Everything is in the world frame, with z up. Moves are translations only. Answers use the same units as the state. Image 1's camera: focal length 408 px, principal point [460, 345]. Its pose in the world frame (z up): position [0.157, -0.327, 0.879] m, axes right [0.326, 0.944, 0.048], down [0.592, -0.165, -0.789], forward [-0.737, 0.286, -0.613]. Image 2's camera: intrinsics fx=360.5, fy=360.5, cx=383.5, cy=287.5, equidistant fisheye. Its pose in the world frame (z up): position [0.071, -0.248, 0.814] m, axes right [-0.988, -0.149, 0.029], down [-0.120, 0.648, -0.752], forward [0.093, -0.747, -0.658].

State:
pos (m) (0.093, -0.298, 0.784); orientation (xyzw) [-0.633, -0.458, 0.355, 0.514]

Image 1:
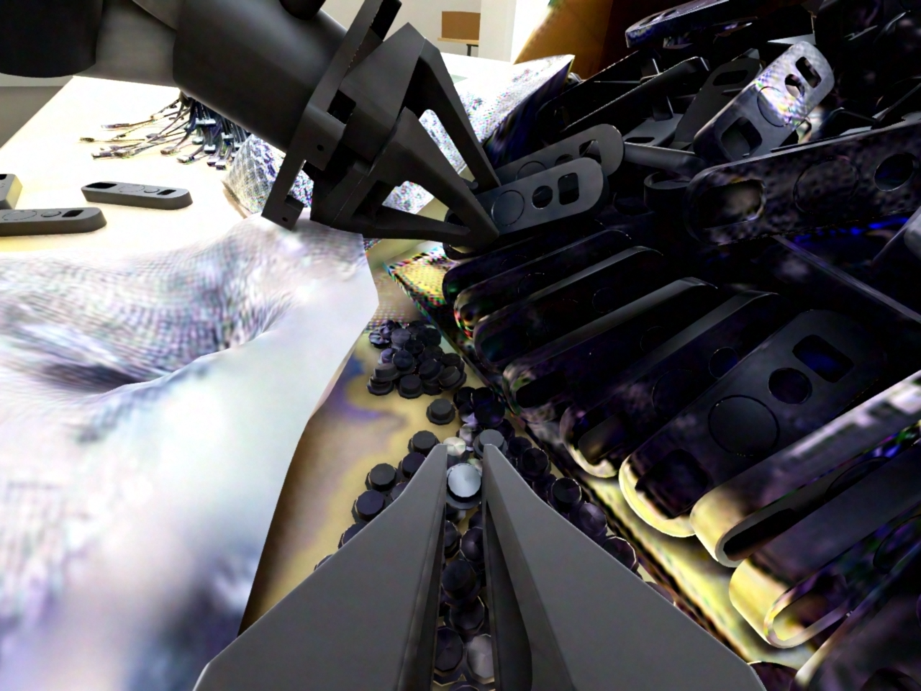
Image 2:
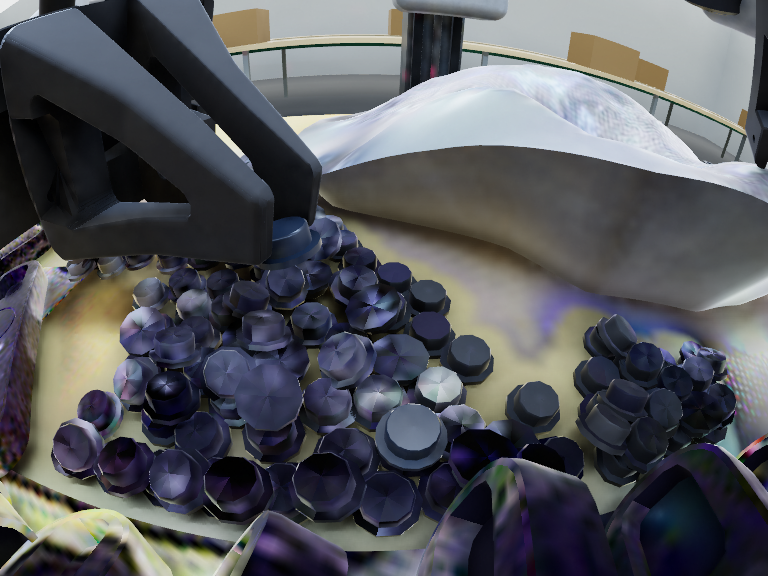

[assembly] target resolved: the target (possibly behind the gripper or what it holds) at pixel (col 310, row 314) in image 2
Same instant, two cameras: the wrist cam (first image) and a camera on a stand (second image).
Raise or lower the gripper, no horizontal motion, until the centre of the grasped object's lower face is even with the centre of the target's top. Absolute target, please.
(0.093, -0.298, 0.761)
